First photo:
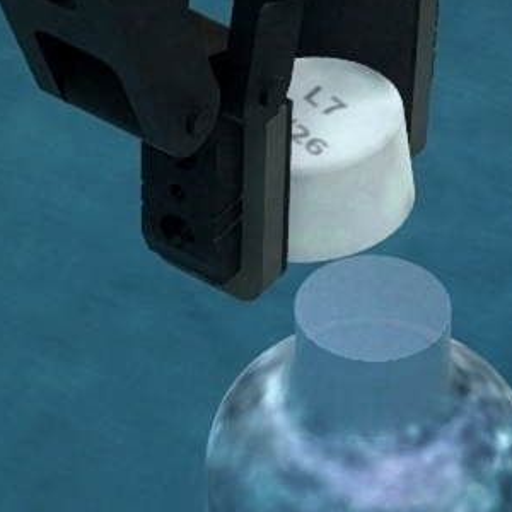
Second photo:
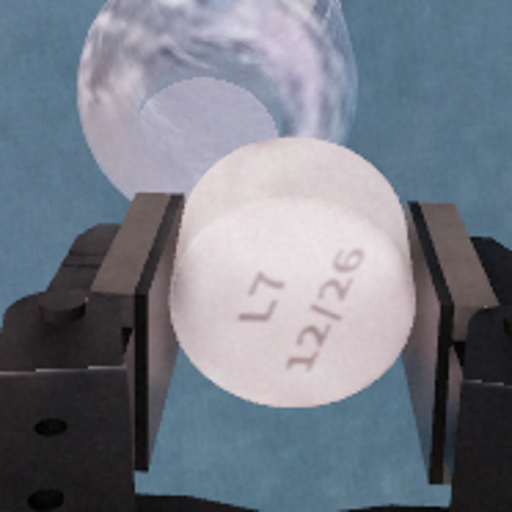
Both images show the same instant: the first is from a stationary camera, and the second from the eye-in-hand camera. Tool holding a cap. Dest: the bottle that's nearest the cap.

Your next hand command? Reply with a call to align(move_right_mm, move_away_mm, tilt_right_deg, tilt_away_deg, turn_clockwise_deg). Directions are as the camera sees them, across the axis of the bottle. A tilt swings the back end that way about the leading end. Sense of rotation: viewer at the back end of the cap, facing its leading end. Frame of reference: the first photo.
align(9.9, 10.9, 6, -5, 0)
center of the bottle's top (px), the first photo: [372, 307]
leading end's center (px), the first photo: [313, 202]
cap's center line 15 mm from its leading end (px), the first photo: [303, 124]
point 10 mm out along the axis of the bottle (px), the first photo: [373, 262]
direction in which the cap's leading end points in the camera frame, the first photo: [0.10, 0.78, 0.62]
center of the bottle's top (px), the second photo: [204, 151]
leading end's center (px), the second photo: [293, 238]
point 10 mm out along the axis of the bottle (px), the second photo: [201, 170]
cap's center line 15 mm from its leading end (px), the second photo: [292, 298]
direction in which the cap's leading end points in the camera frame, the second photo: [0.03, -0.36, 0.93]
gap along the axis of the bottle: 32.3 mm
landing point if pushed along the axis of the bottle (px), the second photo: [289, 165]
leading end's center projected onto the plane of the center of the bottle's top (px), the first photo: [311, 351]
